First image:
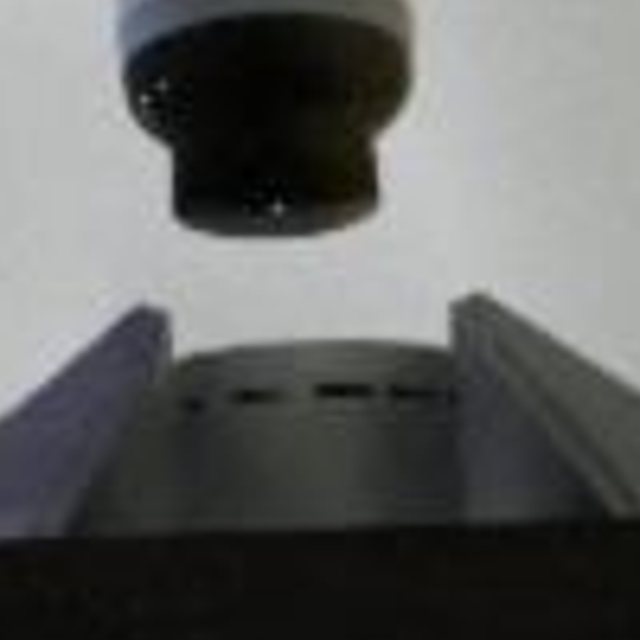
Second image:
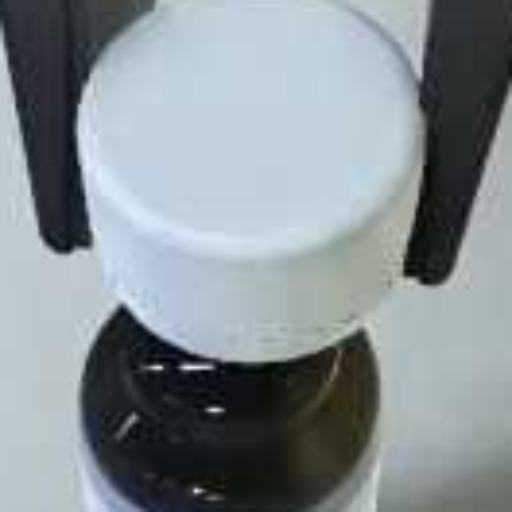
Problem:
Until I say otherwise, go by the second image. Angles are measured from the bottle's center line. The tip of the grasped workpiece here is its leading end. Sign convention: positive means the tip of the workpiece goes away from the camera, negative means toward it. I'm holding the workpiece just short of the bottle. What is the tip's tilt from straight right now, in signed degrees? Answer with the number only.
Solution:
6
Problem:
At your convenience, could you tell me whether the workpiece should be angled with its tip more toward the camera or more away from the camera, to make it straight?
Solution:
Toward
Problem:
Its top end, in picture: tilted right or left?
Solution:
left
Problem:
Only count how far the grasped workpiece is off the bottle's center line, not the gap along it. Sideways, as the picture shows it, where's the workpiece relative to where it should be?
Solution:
Too far right
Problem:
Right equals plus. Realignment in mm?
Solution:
-2 mm
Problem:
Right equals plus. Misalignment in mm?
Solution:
2 mm
